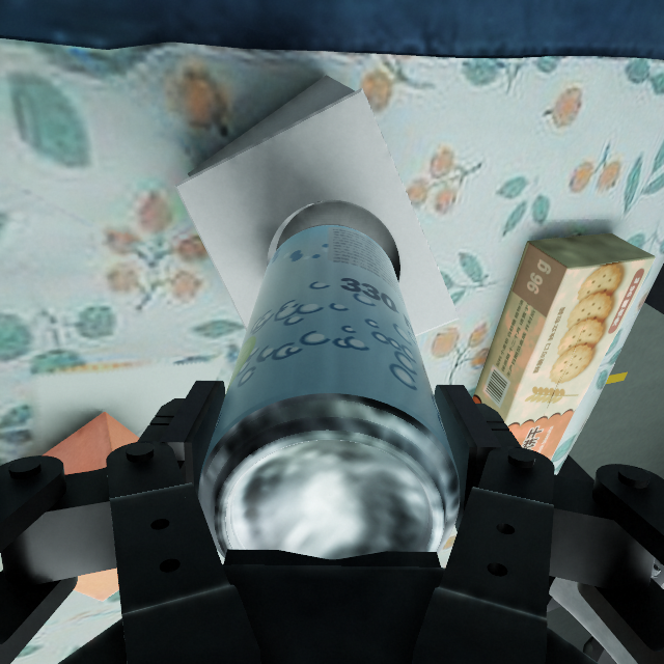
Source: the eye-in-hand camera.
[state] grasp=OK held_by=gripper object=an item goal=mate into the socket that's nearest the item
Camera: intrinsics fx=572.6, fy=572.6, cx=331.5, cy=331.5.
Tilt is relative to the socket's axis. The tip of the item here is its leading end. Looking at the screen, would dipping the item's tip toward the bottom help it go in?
Yes
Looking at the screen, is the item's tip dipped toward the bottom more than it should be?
No
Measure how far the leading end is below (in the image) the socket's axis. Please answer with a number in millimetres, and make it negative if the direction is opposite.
4
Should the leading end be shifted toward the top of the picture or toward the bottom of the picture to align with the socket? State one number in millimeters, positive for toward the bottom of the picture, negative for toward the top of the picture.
-4
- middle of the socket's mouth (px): (332, 269)
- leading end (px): (330, 281)
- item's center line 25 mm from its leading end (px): (330, 303)
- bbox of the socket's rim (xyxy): [266, 200, 400, 334]
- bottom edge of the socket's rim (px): (332, 334)
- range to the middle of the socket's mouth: 26.2 cm
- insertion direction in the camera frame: [0.13, -0.24, 0.96]
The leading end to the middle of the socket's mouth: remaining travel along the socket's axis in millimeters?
Unclear when looking along the axis: probably 9 to 36 mm. A side view would help.
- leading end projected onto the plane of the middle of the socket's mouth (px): (334, 277)
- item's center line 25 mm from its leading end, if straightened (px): (321, 291)
